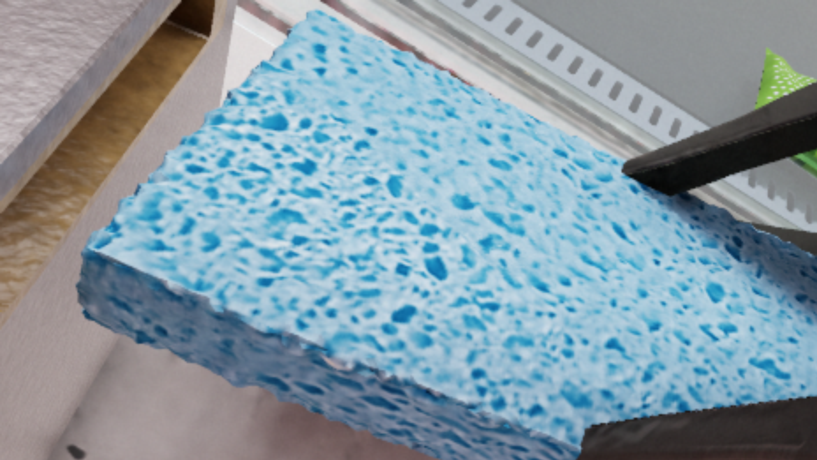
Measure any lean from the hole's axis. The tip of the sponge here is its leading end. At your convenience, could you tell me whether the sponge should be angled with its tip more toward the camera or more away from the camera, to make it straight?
Toward
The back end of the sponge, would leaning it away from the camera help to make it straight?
Yes
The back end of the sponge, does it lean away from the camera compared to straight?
No
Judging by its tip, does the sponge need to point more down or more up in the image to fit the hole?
down
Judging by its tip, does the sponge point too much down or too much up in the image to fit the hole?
up
